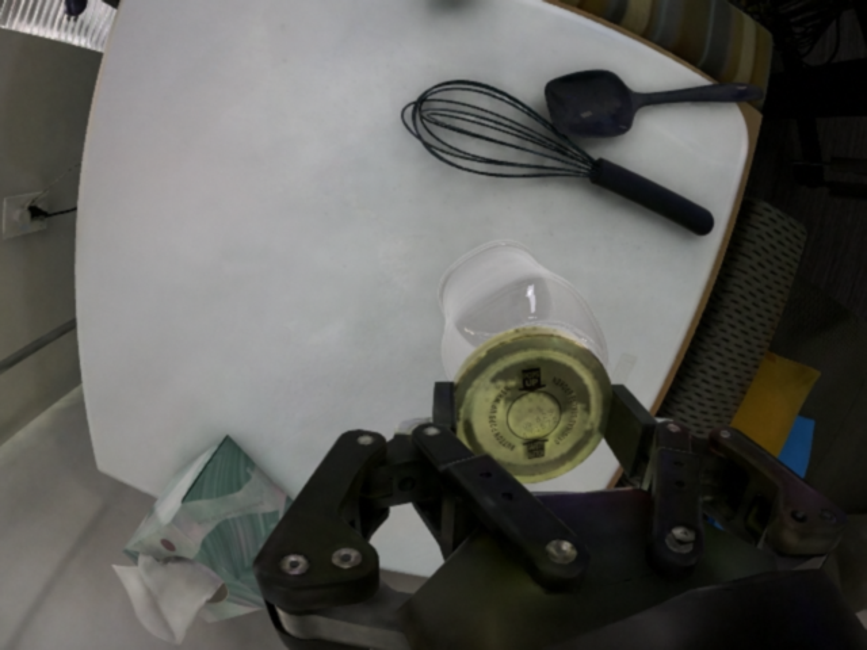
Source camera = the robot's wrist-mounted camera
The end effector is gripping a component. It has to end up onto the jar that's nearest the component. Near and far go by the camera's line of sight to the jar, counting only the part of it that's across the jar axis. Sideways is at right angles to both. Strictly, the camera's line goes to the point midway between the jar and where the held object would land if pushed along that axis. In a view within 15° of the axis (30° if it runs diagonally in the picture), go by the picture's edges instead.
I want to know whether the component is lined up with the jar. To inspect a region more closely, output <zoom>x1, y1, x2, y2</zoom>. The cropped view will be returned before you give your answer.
<zoom>360, 220, 680, 540</zoom>
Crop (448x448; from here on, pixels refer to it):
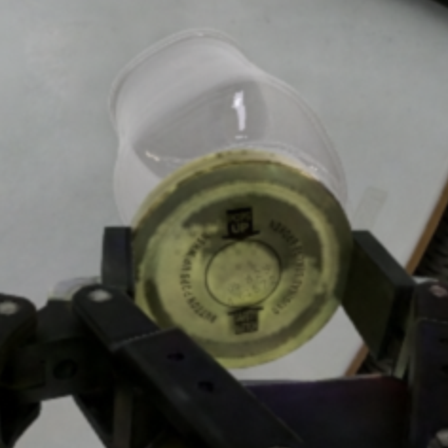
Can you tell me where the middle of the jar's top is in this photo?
(264,250)
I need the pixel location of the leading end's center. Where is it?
(236,257)
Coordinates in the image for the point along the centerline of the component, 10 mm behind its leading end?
(242,274)
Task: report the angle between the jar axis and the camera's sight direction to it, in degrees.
33
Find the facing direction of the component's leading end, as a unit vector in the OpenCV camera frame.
[0.03, -0.27, 0.96]
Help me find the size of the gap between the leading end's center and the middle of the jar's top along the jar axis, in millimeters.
6.3
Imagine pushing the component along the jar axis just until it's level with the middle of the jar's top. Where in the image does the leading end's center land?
(231,247)
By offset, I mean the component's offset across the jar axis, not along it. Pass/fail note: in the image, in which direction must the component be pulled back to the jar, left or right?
Right
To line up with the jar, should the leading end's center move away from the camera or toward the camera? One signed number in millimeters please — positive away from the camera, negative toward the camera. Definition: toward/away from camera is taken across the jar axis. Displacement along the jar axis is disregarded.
+6.0
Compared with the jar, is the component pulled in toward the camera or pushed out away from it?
Pulled in
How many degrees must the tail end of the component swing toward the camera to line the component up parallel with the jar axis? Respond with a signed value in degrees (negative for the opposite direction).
-4
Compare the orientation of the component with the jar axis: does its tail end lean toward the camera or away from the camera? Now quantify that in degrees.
4° toward
